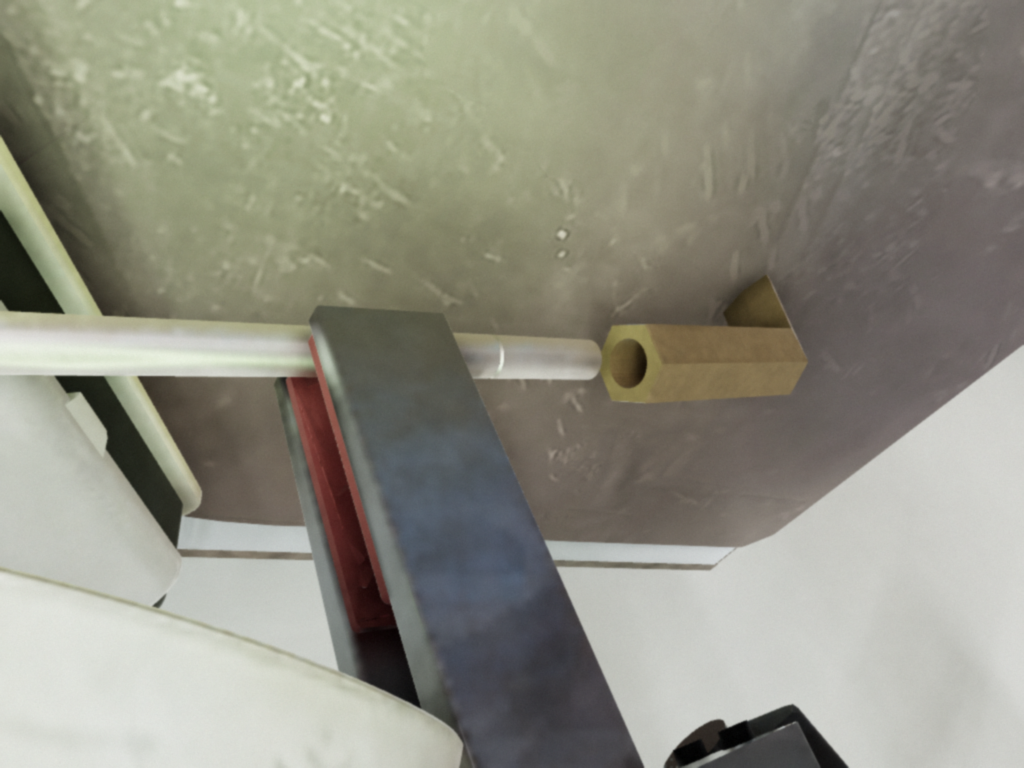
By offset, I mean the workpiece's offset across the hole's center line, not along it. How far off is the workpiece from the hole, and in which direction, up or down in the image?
1 mm up
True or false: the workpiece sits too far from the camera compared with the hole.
True
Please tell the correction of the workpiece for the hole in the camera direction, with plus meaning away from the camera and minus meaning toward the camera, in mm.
-6 mm
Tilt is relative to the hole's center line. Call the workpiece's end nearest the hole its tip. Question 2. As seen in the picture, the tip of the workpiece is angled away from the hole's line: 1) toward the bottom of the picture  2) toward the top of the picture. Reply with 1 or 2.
1
